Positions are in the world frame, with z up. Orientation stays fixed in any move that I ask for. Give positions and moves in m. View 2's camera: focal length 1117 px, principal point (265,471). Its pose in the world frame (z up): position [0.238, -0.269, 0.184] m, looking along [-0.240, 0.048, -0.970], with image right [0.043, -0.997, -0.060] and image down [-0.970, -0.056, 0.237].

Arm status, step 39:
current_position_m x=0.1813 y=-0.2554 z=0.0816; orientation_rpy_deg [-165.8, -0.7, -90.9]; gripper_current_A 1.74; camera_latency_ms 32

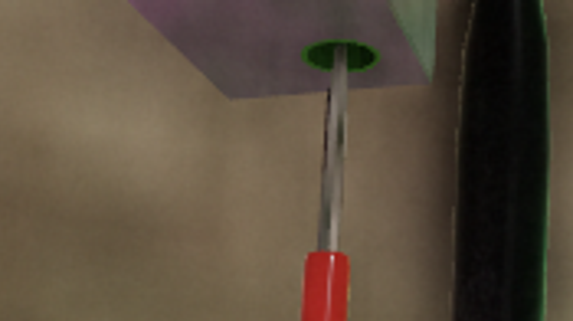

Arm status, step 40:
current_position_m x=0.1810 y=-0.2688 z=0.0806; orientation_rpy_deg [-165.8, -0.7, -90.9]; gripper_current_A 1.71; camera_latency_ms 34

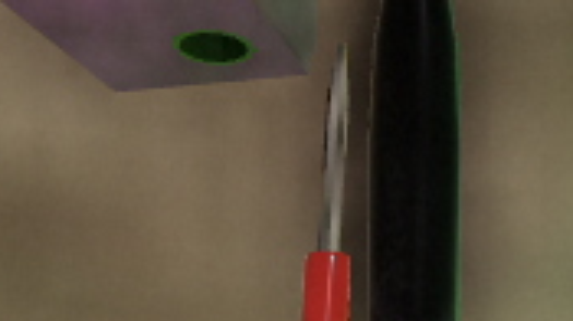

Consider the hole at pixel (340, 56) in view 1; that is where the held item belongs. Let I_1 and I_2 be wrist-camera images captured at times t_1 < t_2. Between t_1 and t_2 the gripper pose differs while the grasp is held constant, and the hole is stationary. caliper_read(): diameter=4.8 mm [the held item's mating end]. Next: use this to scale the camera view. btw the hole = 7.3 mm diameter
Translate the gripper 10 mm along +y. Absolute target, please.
x=0.1810 y=-0.2588 z=0.0806
